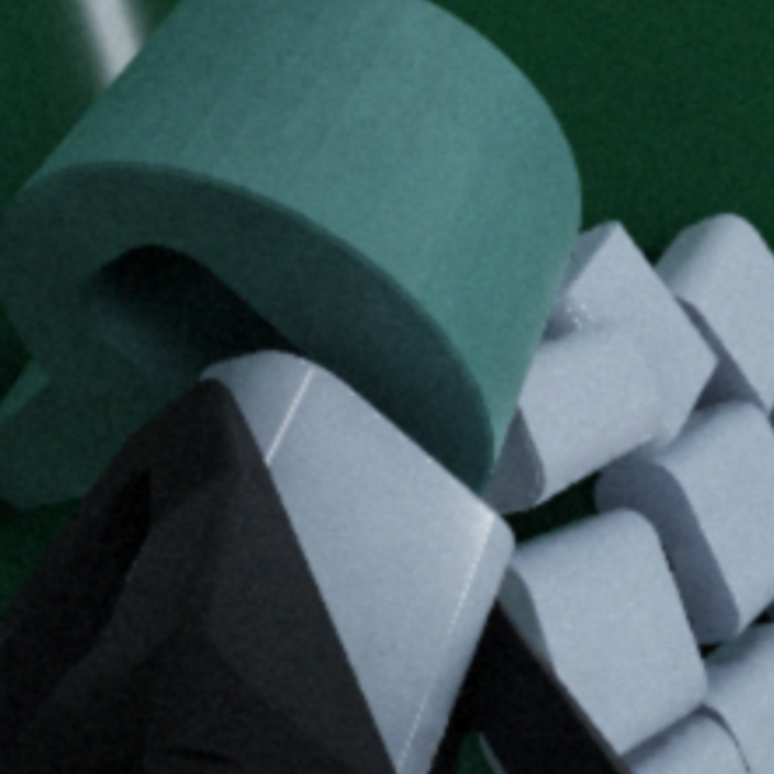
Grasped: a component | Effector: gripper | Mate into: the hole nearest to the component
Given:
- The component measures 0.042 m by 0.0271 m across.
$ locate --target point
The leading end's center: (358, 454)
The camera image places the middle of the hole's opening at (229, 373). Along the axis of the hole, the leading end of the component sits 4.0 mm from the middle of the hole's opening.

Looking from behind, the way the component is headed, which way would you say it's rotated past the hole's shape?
Clockwise.

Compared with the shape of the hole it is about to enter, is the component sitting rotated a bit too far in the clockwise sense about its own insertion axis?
Yes

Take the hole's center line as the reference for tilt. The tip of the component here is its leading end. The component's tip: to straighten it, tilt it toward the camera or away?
Away, by 8.2°.
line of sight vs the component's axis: 68.1 degrees
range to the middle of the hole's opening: 17.4 cm
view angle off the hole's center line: 59.6 degrees
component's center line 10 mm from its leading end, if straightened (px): (327, 523)
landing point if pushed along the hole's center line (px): (370, 428)
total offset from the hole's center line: 20.0 mm
